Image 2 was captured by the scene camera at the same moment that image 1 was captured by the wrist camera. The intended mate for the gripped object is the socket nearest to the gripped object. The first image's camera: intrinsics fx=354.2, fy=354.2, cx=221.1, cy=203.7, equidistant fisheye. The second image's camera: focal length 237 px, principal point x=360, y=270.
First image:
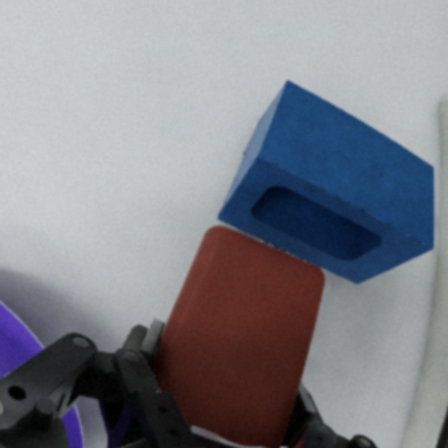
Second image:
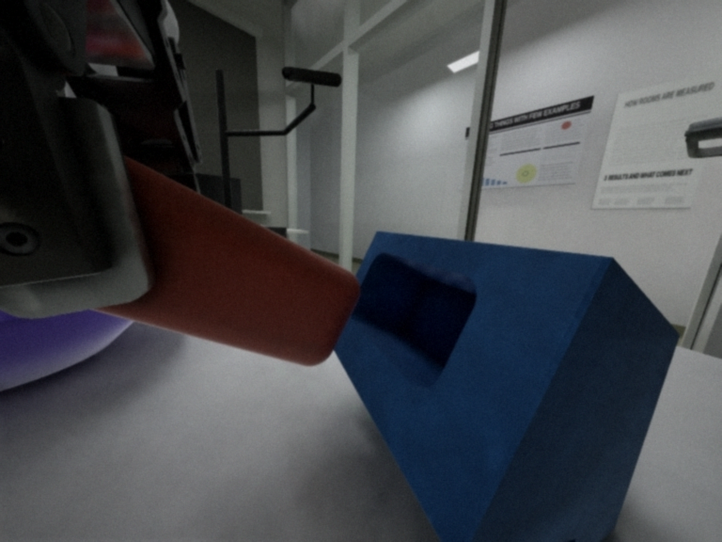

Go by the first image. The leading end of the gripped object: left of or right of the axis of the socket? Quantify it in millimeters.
22.6 mm left

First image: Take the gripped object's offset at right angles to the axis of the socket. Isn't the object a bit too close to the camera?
No

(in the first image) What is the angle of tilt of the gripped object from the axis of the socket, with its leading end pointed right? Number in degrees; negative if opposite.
-1.1

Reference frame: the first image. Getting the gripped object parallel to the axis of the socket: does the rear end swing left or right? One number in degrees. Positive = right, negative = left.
-1.1

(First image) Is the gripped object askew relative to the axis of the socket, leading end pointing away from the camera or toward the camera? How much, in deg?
2.2° away

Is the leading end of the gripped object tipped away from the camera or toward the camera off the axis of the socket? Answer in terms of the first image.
Away

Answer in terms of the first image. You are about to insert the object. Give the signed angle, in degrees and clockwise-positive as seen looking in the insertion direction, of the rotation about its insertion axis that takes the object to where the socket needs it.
+2.4°

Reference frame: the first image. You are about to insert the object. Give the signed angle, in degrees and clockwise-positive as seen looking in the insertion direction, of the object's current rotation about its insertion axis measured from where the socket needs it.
-2.4°
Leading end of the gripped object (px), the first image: x=262, y=254
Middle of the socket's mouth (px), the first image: x=316, y=227
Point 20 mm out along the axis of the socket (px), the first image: x=307, y=261
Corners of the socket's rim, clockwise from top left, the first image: x=273, y=180, x=388, y=240, x=347, y=263, x=246, y=214
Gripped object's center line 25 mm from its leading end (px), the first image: x=248, y=298
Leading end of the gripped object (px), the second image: x=324, y=303
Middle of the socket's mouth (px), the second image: x=394, y=302
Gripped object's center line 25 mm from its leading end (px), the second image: x=270, y=280
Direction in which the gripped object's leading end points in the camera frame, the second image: [0.79, 0.42, 0.44]
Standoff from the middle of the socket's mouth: 20.1 mm
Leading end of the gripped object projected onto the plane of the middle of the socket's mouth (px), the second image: x=361, y=316
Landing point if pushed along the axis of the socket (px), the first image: x=273, y=222

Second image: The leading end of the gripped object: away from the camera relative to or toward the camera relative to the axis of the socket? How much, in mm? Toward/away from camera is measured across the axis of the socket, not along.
21.1 mm away

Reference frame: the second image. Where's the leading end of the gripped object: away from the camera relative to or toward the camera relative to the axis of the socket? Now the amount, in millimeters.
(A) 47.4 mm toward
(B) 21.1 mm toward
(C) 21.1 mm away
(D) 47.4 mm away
C
